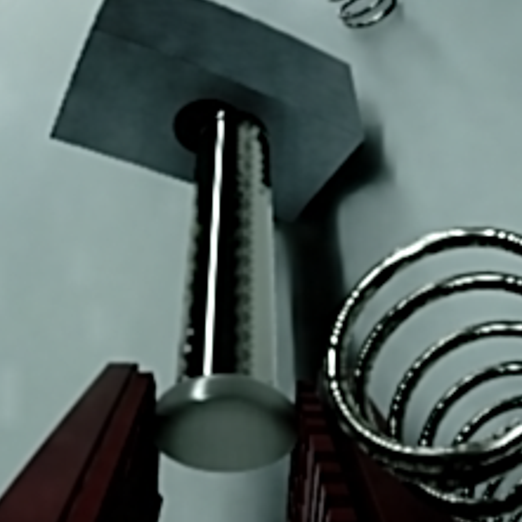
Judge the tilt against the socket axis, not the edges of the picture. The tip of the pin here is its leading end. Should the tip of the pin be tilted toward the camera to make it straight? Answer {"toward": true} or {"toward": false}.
{"toward": true}
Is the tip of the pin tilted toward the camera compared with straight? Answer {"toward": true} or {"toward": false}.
{"toward": false}
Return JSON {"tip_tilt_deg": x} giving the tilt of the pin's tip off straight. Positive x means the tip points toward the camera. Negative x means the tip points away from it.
{"tip_tilt_deg": -5}
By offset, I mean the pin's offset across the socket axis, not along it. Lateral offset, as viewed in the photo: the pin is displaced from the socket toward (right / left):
Right
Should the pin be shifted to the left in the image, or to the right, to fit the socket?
It should be shifted to the left.
